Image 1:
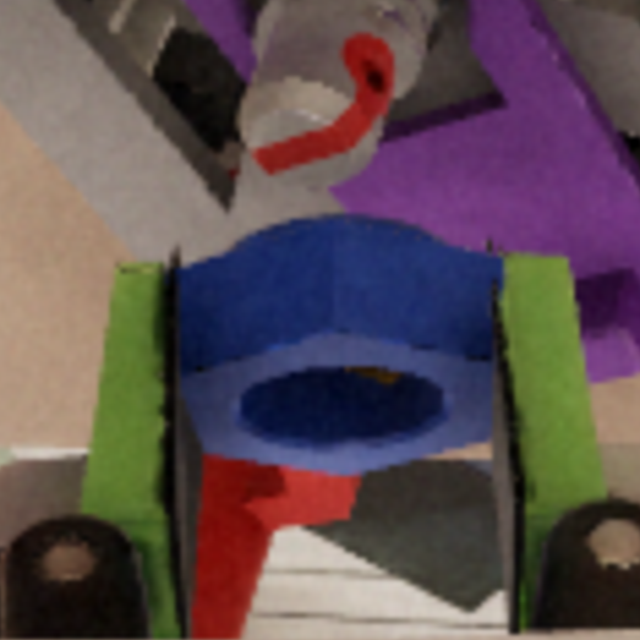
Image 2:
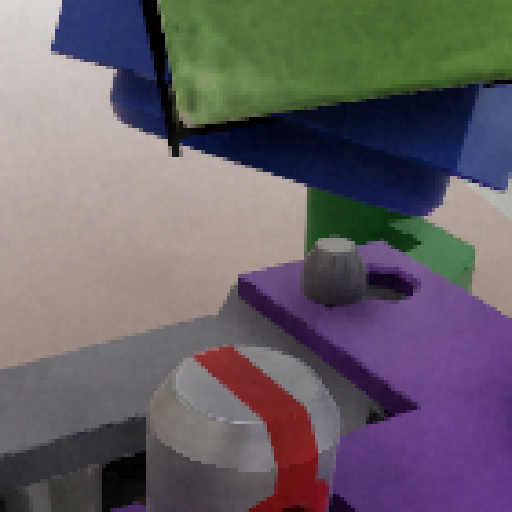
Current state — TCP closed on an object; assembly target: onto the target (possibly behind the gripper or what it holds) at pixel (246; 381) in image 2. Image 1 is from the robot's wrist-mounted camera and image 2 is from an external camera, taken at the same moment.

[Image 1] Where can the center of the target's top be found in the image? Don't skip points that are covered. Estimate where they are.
(299, 150)
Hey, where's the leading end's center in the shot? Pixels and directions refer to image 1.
(337, 271)
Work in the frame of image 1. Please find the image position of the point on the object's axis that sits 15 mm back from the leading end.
(341, 402)
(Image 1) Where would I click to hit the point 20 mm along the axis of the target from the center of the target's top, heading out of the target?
(252, 279)
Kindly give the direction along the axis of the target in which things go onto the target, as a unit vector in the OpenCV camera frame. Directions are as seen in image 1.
[0.24, -0.73, 0.64]
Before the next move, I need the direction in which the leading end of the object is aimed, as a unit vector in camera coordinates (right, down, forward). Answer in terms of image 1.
[-0.02, -0.90, 0.44]
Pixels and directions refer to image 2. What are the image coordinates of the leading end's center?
(271, 164)
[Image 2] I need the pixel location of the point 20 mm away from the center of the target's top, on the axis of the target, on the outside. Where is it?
(255, 140)
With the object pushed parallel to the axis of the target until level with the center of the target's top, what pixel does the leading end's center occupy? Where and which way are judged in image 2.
(264, 334)
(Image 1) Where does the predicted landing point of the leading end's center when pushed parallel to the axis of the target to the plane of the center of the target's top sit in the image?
(369, 172)
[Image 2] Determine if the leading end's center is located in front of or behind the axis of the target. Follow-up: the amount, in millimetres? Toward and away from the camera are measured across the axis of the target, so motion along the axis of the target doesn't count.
Behind, 8.1 mm
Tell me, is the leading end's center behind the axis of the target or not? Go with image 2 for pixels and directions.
Yes
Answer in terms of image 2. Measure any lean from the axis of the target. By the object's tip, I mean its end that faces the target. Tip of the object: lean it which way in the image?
Right
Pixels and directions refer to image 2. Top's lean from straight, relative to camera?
16° away from the camera.
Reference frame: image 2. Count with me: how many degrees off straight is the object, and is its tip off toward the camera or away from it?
16 degrees, toward the camera.
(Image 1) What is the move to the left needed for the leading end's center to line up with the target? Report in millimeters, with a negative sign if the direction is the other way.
8.2
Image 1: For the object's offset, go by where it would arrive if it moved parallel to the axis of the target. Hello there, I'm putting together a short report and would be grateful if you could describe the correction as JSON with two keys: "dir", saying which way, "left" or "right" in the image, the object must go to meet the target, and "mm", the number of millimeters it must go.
{"dir": "left", "mm": 8.2}
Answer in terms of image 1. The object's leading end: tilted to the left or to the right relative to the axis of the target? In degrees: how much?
Left, 18°
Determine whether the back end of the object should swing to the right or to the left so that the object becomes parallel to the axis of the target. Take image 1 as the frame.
Left
